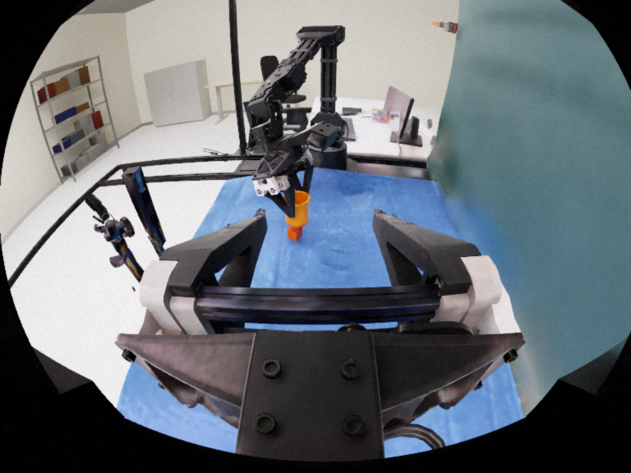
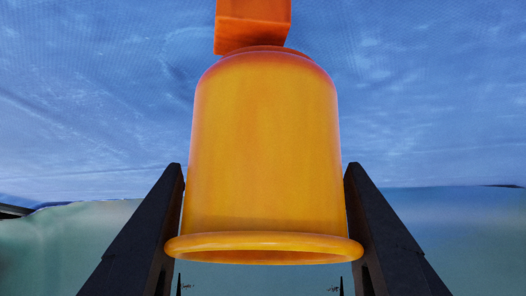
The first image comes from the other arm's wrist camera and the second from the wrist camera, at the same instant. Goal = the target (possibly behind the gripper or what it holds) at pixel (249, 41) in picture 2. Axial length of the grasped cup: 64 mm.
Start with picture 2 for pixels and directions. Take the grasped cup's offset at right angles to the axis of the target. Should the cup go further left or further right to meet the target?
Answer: left
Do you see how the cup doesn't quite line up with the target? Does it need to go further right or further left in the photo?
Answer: It needs to go further left.
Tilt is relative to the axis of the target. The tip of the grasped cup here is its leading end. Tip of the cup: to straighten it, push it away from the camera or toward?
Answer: Toward
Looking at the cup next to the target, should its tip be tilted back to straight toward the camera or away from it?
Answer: Its tip should be tilted back toward the camera.
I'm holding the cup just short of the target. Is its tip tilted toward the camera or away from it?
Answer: Away from the camera.
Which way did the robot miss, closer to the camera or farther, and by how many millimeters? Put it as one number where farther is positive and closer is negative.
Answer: +4 mm
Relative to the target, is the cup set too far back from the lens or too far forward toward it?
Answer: Too far back from the lens, 4 mm.
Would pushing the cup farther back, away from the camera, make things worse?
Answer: Yes
